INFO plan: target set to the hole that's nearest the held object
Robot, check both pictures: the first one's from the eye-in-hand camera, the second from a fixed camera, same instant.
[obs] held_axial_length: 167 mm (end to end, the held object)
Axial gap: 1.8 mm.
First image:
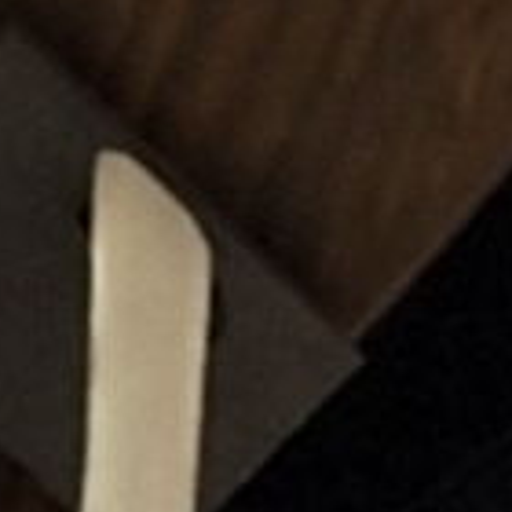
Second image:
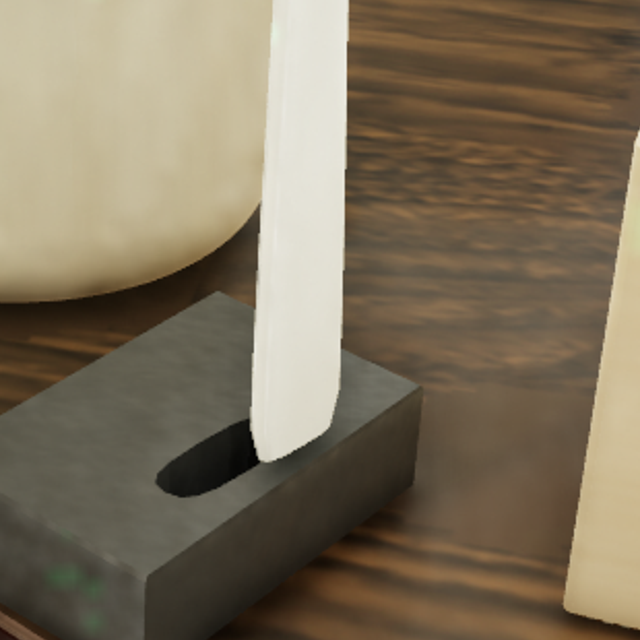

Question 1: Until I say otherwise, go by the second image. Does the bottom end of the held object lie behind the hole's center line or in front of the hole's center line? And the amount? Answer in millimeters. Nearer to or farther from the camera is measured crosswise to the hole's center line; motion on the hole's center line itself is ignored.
1 mm behind

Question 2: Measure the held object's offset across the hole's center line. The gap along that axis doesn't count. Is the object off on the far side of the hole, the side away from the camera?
Yes

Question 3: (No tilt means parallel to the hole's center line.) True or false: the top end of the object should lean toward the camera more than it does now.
True

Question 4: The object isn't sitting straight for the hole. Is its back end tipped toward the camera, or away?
Away

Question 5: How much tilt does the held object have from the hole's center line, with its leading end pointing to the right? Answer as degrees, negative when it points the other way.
1.8

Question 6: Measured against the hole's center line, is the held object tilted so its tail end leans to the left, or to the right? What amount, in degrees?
1.8 degrees left

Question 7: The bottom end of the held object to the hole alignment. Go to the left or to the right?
left

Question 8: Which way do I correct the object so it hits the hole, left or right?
left
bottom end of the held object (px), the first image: (153, 197)
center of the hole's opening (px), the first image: (153, 269)
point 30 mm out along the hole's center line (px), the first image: (182, 339)
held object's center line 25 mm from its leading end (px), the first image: (151, 252)
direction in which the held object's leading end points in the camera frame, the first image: [0.07, -0.21, 0.97]
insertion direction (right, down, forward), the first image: [-0.02, -0.19, 0.98]
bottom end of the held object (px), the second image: (294, 441)
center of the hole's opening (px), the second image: (225, 455)
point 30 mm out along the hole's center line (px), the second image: (238, 226)
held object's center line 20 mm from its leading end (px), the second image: (300, 283)
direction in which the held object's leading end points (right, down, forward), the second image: [-0.04, 0.91, 0.41]
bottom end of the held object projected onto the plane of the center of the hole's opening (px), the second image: (293, 454)
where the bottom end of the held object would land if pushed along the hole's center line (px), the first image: (152, 194)
